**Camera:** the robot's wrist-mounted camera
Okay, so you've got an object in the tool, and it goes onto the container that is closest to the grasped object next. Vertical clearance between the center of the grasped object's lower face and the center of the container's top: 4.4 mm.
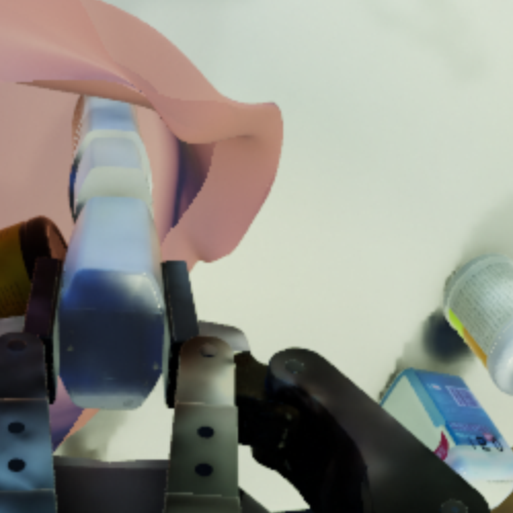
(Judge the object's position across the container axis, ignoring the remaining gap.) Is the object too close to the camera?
No.

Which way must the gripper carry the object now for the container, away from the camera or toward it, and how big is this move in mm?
Toward the camera, 11 mm.

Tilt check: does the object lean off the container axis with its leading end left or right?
right

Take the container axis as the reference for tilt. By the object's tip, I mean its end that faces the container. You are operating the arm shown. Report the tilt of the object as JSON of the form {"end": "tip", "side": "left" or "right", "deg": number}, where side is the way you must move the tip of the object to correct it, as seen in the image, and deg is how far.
{"end": "tip", "side": "left", "deg": 3.2}

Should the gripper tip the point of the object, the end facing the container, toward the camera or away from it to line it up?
Toward the camera

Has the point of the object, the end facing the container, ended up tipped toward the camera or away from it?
Away from it
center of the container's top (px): x=113, y=226
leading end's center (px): x=113, y=262
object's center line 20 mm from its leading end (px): x=112, y=295
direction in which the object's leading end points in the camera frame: [0.01, -0.37, 0.93]
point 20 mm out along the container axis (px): x=116, y=258
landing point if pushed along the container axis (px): x=113, y=255
